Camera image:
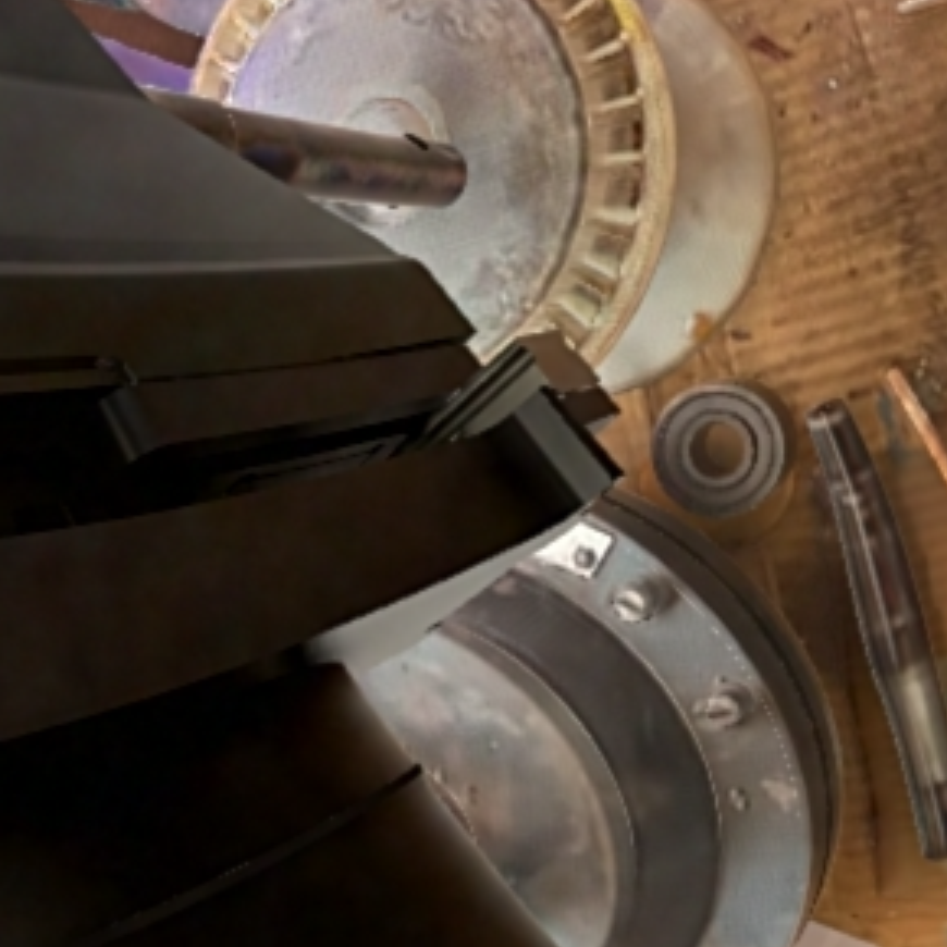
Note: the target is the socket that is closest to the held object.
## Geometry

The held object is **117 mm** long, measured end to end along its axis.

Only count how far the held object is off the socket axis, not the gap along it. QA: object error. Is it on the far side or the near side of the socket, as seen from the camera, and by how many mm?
Near side, 15.1 mm
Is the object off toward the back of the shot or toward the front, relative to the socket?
Toward the front
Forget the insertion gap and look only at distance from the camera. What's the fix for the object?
Move it away from the camera.
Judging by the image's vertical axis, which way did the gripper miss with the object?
Down
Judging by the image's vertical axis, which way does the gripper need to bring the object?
Up
